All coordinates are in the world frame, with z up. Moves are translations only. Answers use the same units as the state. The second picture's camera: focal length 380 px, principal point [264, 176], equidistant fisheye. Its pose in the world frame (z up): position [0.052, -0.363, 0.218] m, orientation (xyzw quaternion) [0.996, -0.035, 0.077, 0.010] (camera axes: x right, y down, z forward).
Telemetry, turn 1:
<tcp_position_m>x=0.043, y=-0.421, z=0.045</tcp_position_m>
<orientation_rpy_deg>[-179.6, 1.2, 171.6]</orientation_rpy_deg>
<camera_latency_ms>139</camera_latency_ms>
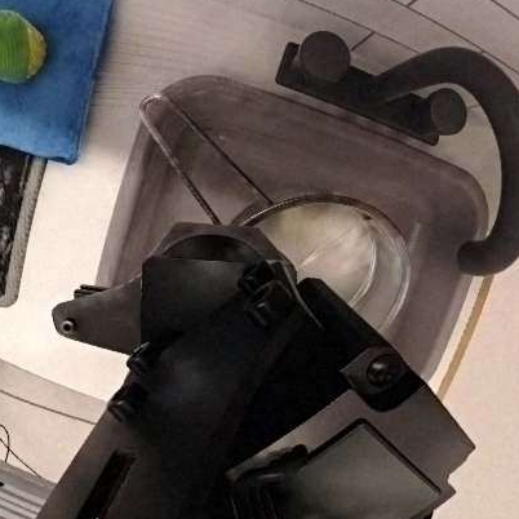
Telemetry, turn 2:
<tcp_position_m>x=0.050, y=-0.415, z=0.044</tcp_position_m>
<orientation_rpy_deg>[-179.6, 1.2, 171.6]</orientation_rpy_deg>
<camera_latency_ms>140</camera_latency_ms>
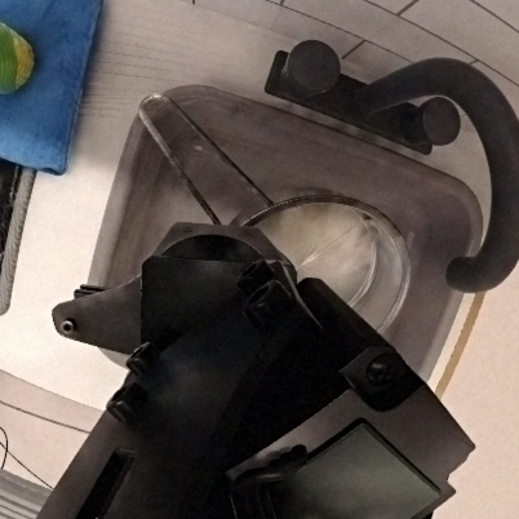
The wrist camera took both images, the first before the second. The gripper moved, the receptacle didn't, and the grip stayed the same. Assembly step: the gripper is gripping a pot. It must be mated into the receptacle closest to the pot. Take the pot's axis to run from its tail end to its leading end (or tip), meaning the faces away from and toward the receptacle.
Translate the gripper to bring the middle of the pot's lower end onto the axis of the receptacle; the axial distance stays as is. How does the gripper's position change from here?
x=0.010, y=-0.016, z=0.000
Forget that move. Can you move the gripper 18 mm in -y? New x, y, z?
x=0.050, y=-0.433, z=0.044
